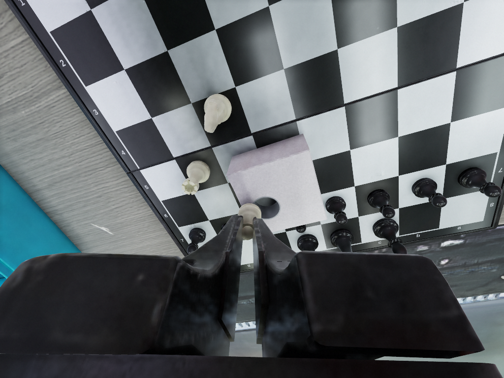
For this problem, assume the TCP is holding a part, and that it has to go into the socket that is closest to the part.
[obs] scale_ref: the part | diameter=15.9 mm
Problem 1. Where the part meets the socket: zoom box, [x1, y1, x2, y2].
[200, 180, 300, 280]
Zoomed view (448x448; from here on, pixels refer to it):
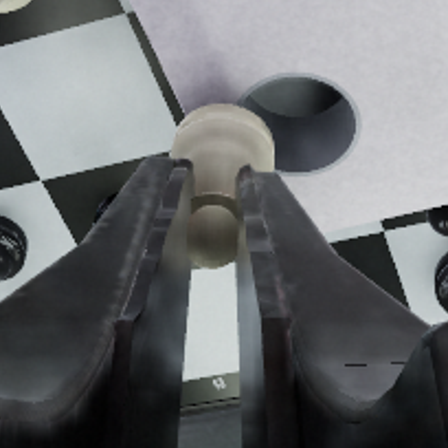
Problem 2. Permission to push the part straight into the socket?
Not yet. Move the part 11.0 mm right and 1.7 mm to the near side. Then slide it straight in.
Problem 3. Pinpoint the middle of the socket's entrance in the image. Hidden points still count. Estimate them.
[296, 126]
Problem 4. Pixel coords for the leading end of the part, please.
[224, 142]
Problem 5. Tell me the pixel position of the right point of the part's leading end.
[274, 145]
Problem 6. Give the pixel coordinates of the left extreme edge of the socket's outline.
[236, 122]
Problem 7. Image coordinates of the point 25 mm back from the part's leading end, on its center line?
[209, 260]
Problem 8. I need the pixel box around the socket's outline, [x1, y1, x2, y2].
[236, 76, 355, 172]
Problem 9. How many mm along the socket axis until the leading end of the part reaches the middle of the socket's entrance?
2.9 mm
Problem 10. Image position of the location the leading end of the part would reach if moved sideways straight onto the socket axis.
[295, 137]
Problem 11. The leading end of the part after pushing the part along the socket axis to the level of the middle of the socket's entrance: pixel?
[225, 130]
